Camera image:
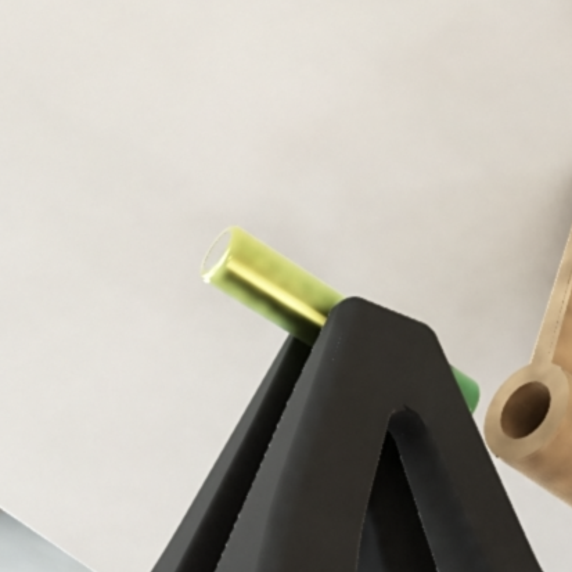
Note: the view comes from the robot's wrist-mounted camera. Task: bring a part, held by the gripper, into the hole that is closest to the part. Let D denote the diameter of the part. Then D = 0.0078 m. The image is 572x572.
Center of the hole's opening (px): (525, 409)
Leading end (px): (466, 408)
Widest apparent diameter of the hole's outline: 64 px
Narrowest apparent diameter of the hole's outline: 41 px
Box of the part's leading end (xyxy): [446, 383, 486, 434]
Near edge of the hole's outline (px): (543, 421)
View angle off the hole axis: 50°
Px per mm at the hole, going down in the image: 7.1
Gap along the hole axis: 8.9 mm
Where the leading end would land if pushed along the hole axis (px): (508, 437)
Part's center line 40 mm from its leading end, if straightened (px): (241, 253)

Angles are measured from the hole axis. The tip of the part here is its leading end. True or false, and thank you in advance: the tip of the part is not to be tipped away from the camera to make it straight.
False
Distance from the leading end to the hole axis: 4.6 mm
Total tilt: 6°
